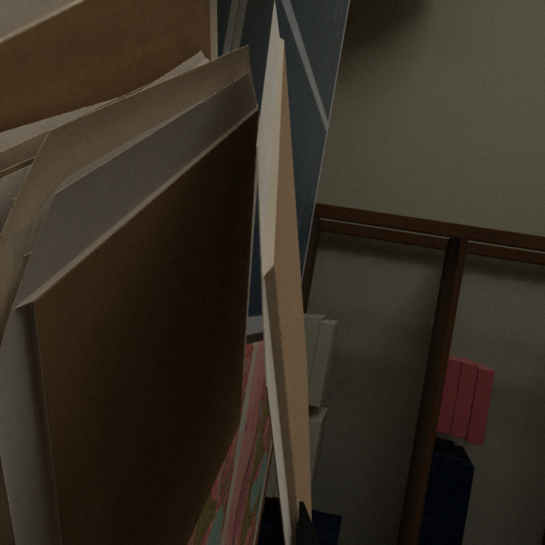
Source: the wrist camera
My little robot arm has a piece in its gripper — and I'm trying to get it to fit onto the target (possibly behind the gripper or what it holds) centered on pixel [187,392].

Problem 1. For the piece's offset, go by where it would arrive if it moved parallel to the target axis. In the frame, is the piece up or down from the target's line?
It's up from the line in the frame.
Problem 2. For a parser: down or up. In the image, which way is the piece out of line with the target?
up
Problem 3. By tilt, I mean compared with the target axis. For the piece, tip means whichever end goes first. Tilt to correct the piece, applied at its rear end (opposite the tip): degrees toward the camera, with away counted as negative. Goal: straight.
4°
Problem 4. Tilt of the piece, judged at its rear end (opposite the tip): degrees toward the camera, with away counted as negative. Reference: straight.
-4°
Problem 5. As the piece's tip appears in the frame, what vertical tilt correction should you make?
Tip tilted up
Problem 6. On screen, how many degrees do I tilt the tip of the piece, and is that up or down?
14°, up
